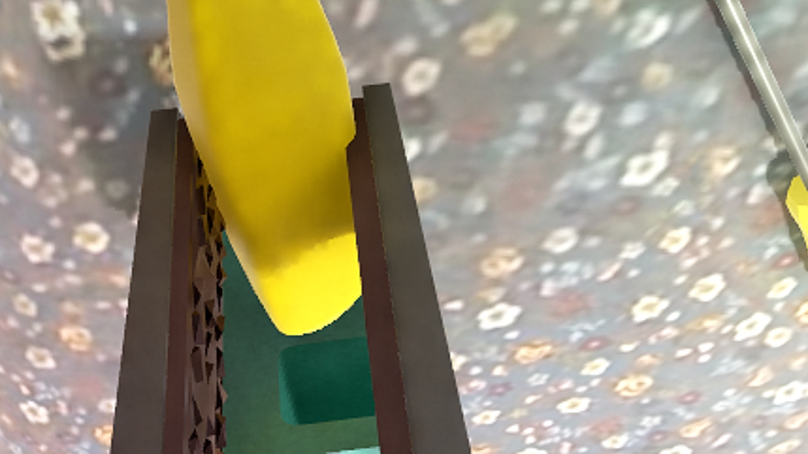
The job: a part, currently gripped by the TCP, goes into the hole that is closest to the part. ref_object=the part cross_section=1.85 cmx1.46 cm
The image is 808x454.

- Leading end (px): [313, 301]
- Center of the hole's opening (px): [333, 378]
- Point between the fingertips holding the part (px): [279, 145]
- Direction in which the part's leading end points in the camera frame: [0.13, 0.62, 0.78]
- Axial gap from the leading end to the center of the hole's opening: 18.6 mm
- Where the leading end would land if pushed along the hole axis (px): [325, 361]
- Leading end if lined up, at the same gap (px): [321, 318]
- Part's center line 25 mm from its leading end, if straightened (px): [293, 200]
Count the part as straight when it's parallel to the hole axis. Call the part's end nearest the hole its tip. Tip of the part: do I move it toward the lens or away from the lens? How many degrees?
Toward the lens, 13°
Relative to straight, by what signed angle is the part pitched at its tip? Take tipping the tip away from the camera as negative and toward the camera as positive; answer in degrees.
-13°
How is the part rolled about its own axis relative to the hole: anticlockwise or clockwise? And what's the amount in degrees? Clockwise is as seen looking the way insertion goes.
Anticlockwise, 25°
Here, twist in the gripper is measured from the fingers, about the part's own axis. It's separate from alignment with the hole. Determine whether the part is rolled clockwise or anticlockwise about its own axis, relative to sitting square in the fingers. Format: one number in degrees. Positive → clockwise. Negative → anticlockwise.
-27
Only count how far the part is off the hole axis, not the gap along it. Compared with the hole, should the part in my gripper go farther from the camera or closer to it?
It should go closer to the camera.
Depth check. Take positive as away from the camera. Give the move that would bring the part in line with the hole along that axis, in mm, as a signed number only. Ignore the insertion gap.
-3.9
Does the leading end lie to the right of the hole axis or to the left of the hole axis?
Left
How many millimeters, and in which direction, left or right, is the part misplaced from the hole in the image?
0.8 mm, left
